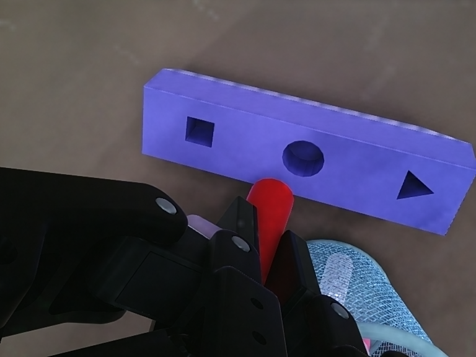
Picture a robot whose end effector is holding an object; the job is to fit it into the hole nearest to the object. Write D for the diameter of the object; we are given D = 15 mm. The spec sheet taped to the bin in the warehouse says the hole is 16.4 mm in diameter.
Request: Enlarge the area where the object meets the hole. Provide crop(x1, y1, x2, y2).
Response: crop(180, 90, 350, 260)
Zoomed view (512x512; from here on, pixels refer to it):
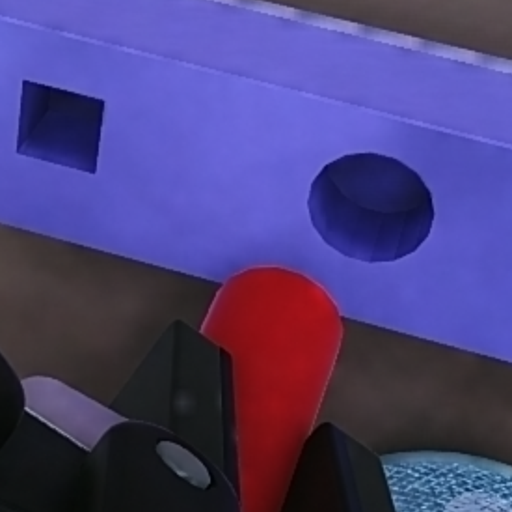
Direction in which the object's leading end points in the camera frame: [0.31, -0.63, 0.71]
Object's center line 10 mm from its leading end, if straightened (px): (262, 362)
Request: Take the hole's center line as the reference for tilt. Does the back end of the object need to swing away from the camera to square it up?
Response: No
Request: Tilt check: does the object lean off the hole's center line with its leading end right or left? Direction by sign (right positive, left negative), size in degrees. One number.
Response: +1
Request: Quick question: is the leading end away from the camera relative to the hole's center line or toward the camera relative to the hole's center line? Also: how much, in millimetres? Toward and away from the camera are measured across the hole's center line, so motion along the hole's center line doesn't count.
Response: 1.5 mm toward
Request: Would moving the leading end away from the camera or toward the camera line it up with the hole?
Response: Away
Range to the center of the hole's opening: 19.5 cm
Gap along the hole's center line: 30.0 mm
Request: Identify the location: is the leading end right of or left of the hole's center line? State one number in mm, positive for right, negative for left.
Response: -6.2
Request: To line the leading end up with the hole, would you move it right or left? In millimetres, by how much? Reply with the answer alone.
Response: 6.2 mm right
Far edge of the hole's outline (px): (352, 259)
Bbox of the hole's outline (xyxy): [308, 153, 433, 262]
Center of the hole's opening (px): (370, 208)
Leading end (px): (281, 311)
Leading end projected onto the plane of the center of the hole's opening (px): (327, 184)
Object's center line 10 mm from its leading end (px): (257, 371)
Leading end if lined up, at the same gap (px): (329, 339)
